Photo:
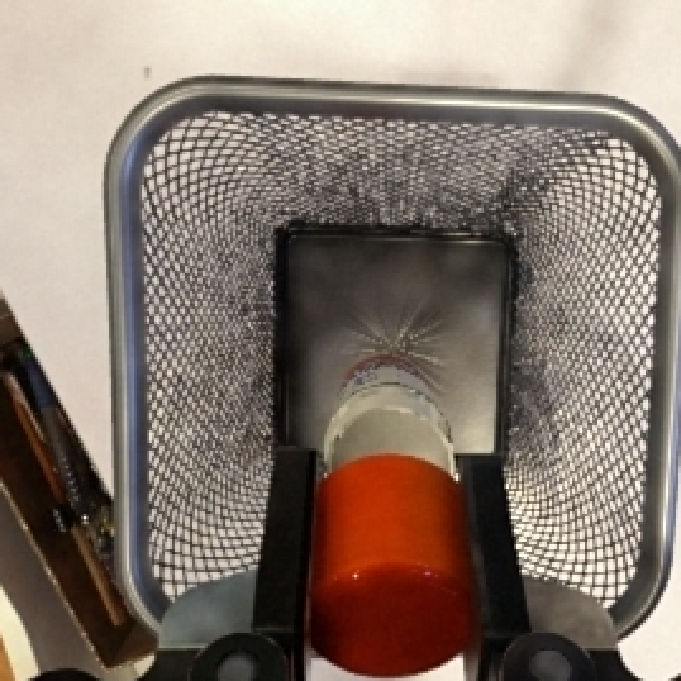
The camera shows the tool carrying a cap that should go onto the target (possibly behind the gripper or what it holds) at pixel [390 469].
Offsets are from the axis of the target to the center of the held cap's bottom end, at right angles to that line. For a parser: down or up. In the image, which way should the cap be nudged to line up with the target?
up
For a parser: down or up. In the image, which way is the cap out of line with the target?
down
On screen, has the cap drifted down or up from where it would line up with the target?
Down
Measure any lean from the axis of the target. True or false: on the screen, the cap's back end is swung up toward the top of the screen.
False
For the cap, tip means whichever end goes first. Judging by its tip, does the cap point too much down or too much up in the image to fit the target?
up
